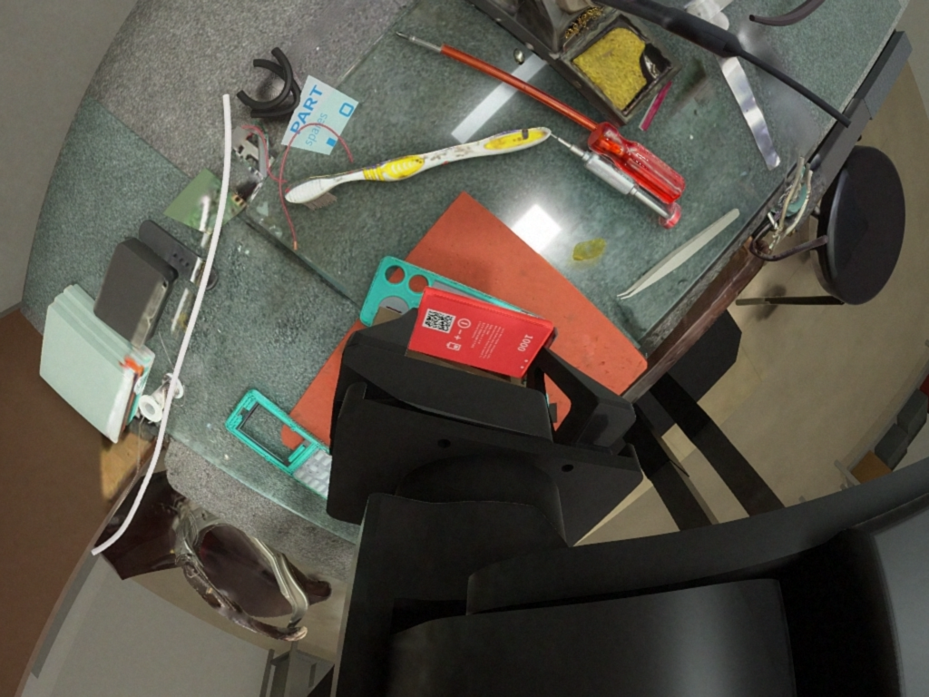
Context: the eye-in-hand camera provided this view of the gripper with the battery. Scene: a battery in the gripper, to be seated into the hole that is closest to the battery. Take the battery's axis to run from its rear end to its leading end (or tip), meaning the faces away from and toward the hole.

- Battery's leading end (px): [467, 363]
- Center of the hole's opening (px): [456, 355]
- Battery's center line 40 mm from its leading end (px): [492, 311]
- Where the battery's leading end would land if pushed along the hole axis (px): [463, 368]
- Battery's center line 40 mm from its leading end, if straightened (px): [500, 308]

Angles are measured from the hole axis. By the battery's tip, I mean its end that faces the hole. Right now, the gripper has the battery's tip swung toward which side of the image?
Right

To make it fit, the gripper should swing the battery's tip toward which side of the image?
Left

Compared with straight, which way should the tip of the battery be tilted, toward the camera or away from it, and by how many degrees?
Toward the camera, 9.1°

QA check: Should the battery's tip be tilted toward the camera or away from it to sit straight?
The tip should be tilted 9.1° toward the camera.

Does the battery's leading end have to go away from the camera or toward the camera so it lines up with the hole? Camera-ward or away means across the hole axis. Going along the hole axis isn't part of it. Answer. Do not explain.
Away

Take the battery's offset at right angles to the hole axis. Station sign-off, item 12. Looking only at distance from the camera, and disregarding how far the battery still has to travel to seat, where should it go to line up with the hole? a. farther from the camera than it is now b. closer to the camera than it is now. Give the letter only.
a
